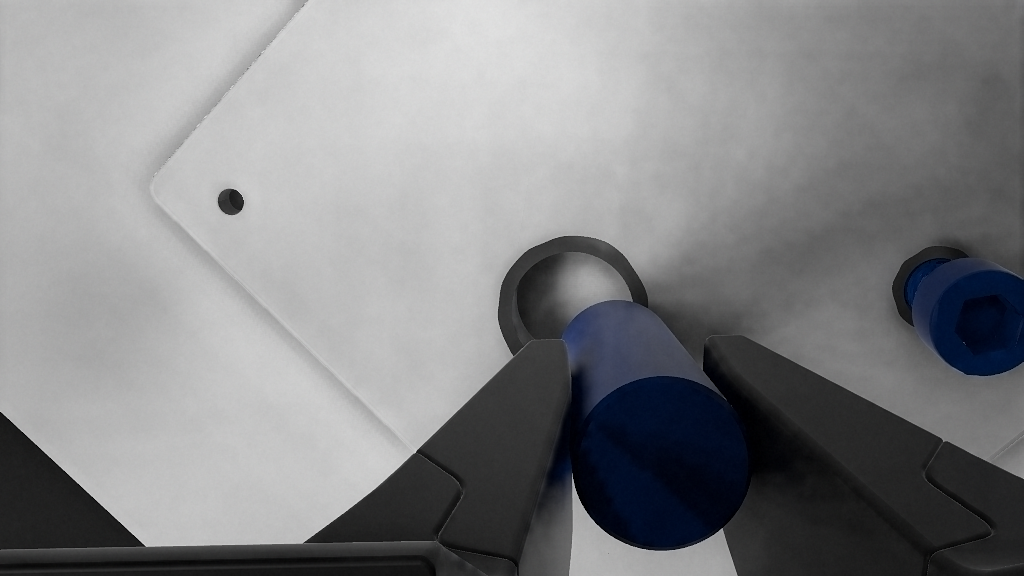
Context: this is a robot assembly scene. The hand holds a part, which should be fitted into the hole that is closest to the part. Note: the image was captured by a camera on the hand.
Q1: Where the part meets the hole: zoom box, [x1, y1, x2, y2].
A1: [420, 106, 890, 576]
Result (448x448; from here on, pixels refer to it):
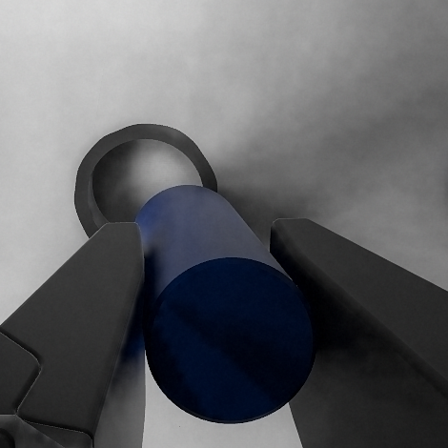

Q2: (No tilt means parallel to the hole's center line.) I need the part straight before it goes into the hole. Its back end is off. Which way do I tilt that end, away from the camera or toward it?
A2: Away from the camera.

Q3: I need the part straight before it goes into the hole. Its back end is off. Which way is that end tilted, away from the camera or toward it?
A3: Toward the camera.

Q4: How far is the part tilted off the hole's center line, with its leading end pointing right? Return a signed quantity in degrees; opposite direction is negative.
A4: -4.6

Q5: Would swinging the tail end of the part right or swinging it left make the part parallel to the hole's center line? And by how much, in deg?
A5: left, 4.6°

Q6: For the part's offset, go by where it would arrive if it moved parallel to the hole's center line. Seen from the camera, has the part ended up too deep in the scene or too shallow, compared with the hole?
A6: Too deep

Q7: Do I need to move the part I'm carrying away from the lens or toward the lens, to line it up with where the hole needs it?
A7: I need to move it toward the lens.
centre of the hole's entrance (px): [145, 196]
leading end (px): [187, 239]
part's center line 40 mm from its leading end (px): [220, 316]
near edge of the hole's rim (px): [150, 138]
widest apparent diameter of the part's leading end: 112 px
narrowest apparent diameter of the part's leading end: 109 px
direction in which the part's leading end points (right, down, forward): [0.02, -0.13, 0.99]
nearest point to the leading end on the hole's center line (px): [144, 200]
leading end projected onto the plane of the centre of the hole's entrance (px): [187, 234]
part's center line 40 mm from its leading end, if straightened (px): [184, 349]
